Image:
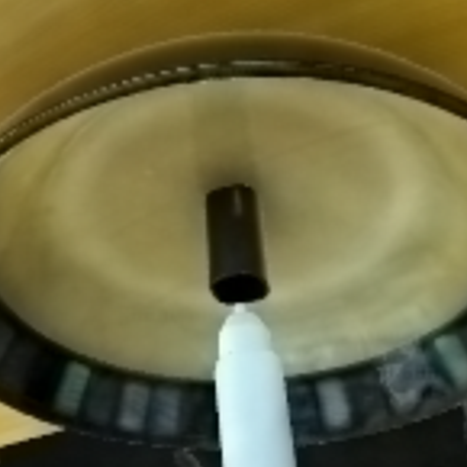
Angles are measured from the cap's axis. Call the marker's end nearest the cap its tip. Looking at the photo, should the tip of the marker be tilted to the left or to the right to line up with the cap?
To the right.
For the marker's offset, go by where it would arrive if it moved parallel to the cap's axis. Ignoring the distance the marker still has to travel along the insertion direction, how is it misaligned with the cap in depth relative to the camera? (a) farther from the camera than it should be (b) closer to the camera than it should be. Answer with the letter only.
b
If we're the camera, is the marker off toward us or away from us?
toward us
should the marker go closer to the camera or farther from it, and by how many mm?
farther from the camera, 4.2 mm
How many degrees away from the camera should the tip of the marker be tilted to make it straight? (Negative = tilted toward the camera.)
-11.8°
